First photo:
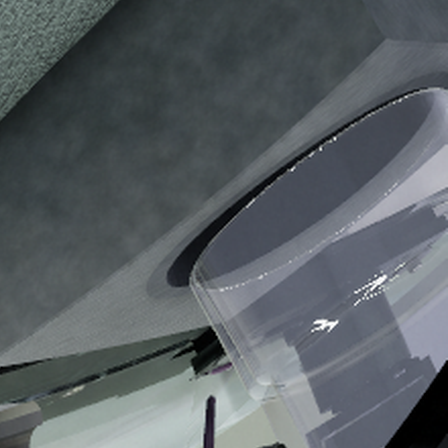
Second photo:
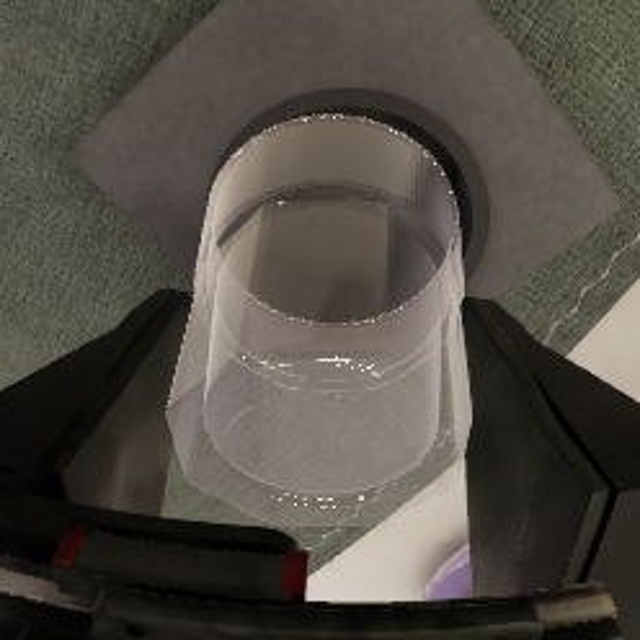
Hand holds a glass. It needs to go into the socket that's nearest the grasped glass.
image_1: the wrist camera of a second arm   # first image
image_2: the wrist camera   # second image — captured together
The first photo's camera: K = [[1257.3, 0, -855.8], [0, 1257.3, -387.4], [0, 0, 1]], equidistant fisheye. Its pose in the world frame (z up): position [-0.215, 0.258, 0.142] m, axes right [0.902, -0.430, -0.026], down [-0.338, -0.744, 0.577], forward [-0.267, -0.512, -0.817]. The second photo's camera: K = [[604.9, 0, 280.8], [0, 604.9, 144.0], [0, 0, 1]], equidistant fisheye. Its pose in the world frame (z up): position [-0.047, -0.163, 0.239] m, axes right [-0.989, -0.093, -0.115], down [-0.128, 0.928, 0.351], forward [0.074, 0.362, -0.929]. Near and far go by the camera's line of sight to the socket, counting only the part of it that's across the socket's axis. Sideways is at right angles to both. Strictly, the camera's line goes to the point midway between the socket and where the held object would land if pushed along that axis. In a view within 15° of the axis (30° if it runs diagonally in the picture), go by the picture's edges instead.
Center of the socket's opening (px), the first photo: (304, 195)
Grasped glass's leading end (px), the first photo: (324, 197)
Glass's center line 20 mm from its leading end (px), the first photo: (355, 260)
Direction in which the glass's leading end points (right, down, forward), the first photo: [0.07, -0.53, 0.84]
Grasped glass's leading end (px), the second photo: (332, 231)
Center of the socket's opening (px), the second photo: (347, 228)
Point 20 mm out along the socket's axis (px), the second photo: (346, 259)
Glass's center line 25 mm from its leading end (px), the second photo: (329, 277)
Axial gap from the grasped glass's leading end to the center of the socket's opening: 3.4 mm
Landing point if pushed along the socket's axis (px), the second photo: (332, 226)
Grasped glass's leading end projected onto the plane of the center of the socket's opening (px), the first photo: (319, 186)
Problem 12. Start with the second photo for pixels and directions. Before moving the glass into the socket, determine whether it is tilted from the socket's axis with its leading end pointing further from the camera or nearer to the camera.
Nearer
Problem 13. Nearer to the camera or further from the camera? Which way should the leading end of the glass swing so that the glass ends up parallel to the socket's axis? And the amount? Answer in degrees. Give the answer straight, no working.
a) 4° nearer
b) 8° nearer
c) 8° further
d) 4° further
d
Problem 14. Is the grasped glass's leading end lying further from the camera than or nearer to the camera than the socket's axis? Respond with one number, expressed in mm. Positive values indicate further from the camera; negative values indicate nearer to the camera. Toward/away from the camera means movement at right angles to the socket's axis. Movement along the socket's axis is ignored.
-0.2
